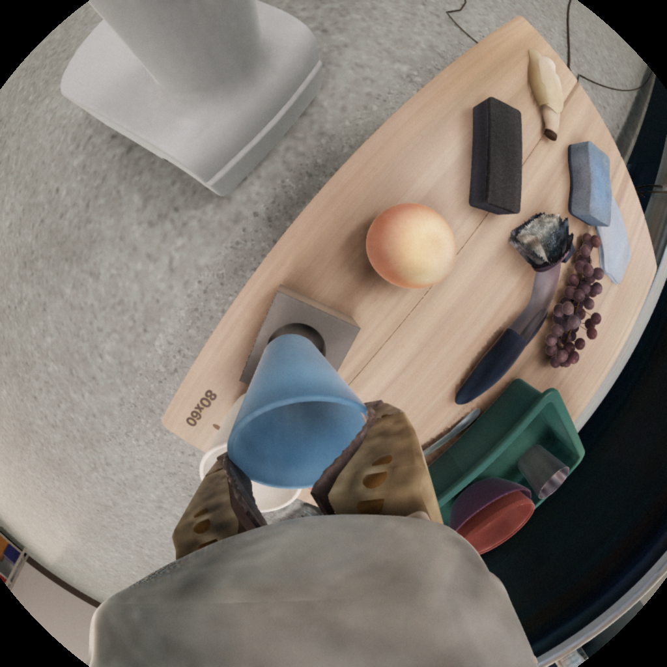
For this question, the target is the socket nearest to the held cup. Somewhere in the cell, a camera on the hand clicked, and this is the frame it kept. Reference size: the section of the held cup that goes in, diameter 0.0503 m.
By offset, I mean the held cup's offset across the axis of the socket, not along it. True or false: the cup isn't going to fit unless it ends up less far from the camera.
False
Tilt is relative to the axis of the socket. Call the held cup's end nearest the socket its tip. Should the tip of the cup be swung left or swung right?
It should be swung right.
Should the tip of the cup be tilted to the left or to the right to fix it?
The tip should be tilted to the right.
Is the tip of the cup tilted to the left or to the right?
The tip is tilted to the left.
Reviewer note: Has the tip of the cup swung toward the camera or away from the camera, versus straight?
The tip has swung 13° toward the camera.
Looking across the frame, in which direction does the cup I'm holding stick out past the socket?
To the left.
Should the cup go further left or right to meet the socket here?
right
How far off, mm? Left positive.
5 mm
